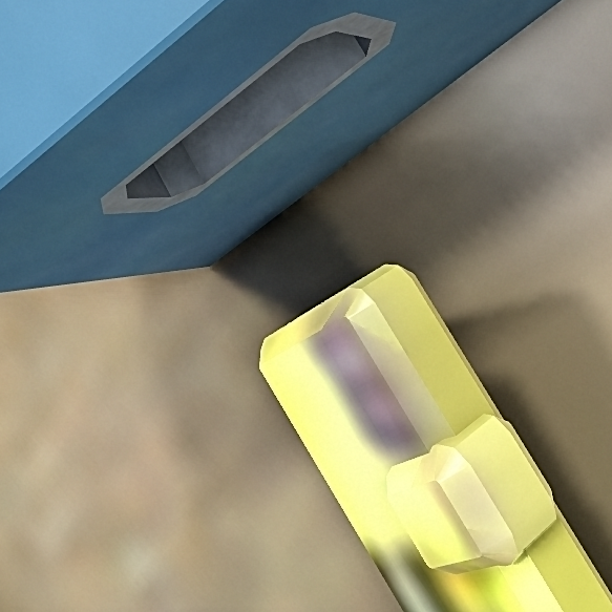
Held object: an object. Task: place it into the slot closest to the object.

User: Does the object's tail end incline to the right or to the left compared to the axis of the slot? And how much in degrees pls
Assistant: Right, 2°
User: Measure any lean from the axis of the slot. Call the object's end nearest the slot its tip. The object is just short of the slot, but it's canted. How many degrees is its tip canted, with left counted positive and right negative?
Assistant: +2°
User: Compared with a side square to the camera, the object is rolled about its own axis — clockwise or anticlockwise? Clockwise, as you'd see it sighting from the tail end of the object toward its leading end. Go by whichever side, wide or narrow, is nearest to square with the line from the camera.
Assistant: Clockwise
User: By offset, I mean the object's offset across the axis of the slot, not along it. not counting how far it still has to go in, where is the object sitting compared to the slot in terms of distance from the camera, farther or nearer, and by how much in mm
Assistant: farther, 11.4 mm
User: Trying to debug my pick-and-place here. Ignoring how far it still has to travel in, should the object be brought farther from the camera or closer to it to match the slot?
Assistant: Closer
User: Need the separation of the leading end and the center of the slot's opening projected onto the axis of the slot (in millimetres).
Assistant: 17.9 mm
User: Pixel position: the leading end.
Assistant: (322, 302)
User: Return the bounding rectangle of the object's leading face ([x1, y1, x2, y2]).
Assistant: [246, 251, 405, 350]
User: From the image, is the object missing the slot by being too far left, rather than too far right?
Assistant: Yes
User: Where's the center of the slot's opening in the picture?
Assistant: (248, 119)
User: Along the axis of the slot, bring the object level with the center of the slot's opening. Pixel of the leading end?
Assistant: (242, 161)
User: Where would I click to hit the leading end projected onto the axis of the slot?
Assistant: (335, 271)
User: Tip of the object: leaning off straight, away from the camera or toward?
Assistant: Toward
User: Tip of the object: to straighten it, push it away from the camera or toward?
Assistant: Away
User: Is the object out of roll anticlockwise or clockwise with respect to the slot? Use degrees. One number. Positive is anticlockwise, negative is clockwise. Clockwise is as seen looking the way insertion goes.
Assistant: 30
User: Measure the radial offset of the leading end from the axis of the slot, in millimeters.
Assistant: 11.7 mm
